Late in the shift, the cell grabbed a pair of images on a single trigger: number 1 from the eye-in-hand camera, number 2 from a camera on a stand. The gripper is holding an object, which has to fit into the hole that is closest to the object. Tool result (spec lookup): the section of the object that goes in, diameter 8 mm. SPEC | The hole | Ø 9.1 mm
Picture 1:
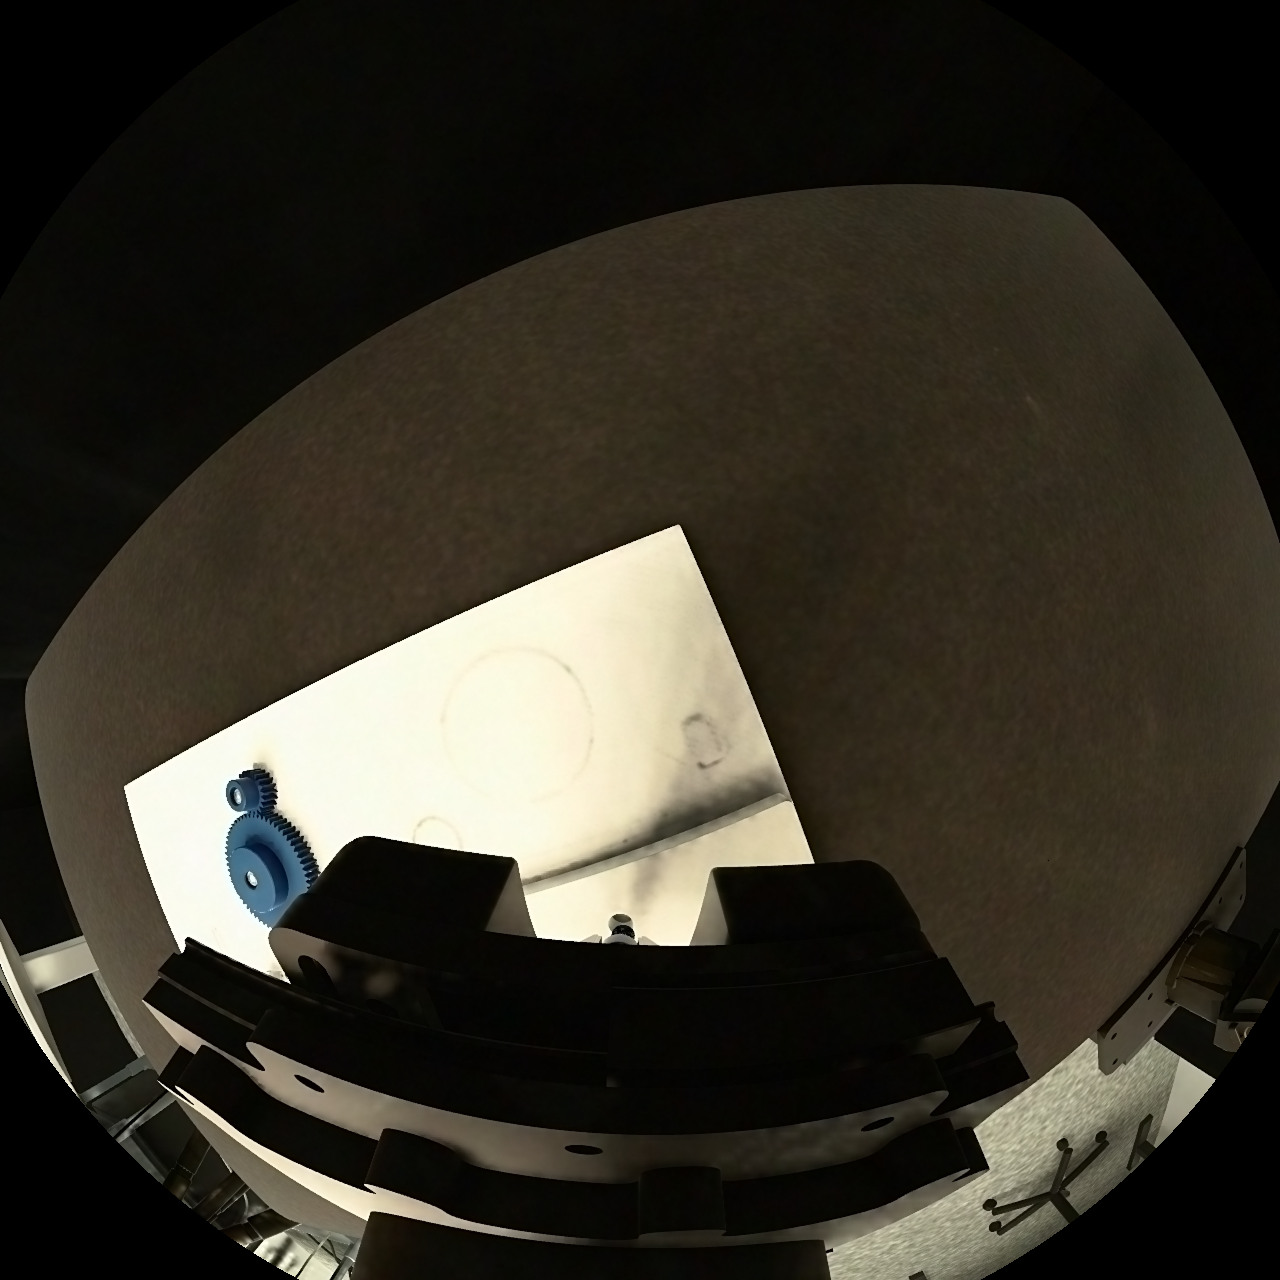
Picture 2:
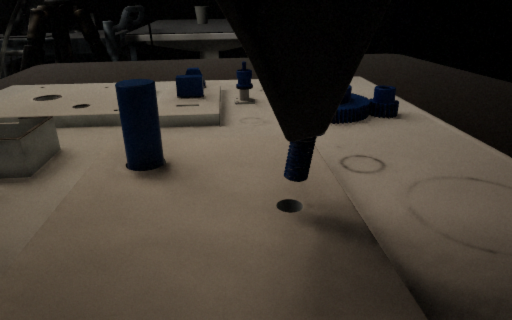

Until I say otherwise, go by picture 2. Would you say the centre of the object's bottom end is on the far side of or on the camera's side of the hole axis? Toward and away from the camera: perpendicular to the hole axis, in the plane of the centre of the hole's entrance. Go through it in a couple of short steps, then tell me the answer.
Picture 2: leading end at (295, 176), hole at (289, 205)
Picture 1: leading end at (623, 934), hole at (620, 924)
Let g be the gap along the axis, d the offset away from picture 2's camera, and s the offset to the right in picture 2
s ≈ 1.7 mm
In picture 2 it looks 9.7 mm out along the axis: 0.87 g + 0.5 d = 9.7
In picture 1 it looks 1.5 mm across the axis (right is positive): -0.94 d - 0.34 s = 1.5
Solving: g = 12.4 mm, d = -2.2 mm
So: Camera's side
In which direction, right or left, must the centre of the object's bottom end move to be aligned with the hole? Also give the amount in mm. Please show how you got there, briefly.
Leading end at (295, 176), hole at (289, 205)
Gap along the axis ≈ 12.5 mm
Pushed straight in, it lands at (294, 208)
Its miss has a component of 4.7 px right
Scale that way ≈ 2.86 px/mm
Offset = 4.7 / 2.86 = 1.6 mm
So: 1.6 mm left
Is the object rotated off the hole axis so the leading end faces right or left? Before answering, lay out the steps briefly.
Leading end at (295, 176)
10 mm back along its center line: (301, 149)
If it were straight, that would be at (296, 148)
The difference has a component of 4.5 px right
At about 3.11 px/mm, that's 4.5 / 3.11 = 1.4 mm
Its rear end leans asin(1.4 / 10) = 8° that way, so its leading end points left
So: Left
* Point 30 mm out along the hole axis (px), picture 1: (613, 963)
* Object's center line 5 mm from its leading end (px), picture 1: (622, 939)
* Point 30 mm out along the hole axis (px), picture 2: (292, 124)
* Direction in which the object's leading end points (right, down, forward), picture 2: [-0.13, 0.89, 0.44]
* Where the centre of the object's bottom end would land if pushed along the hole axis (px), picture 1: (625, 920)
